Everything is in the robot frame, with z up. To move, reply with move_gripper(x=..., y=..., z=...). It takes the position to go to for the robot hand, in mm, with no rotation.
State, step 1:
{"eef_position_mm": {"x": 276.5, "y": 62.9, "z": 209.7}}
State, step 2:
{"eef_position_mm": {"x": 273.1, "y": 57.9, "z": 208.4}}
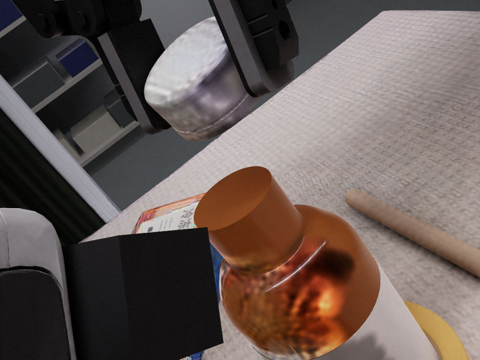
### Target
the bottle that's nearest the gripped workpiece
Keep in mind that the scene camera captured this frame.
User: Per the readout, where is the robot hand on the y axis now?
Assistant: 57.9 mm

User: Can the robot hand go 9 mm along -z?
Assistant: move_gripper(x=273.1, y=57.9, z=199.4)

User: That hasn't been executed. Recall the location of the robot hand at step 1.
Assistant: {"x": 276.5, "y": 62.9, "z": 209.7}

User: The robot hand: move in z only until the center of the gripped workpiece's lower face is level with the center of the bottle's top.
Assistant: move_gripper(x=273.1, y=57.9, z=174.4)
